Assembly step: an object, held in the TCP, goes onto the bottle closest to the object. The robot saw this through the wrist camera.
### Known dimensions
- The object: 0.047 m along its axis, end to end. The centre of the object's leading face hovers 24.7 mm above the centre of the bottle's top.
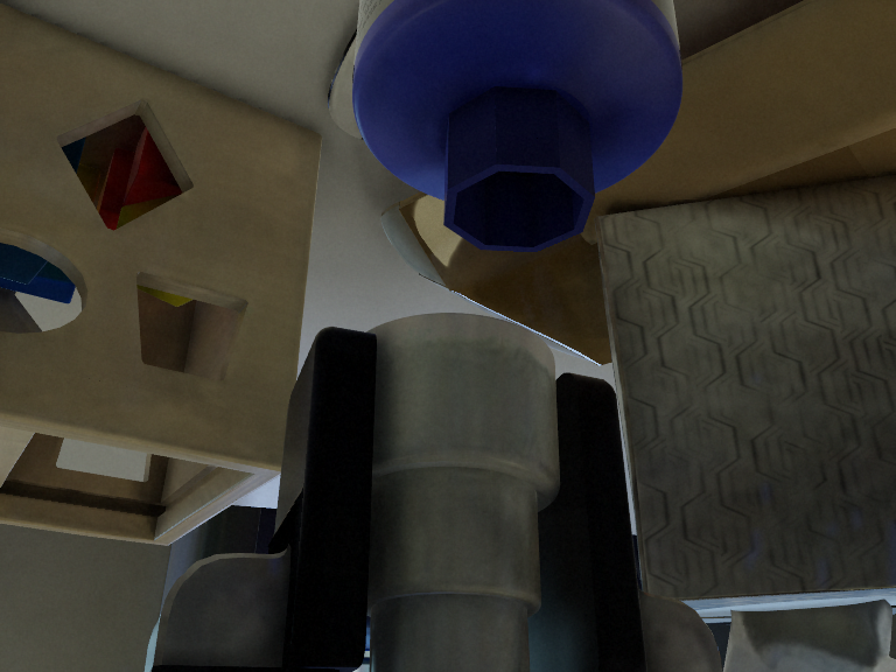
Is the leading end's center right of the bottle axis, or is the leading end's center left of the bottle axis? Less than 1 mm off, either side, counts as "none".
left
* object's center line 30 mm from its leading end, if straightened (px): (444,602)

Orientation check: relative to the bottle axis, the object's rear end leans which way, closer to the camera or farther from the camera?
closer

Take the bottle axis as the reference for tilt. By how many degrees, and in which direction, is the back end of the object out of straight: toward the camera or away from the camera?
2.6°, toward the camera
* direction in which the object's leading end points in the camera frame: [0.01, -0.87, 0.49]

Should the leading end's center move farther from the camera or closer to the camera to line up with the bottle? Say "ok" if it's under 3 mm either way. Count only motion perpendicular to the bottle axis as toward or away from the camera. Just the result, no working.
ok
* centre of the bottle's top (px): (517,212)
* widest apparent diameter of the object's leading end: 210 px
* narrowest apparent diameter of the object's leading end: 98 px
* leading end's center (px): (448,365)
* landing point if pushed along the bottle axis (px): (452,209)

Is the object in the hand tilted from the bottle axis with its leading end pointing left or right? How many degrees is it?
left, 0.8 deg
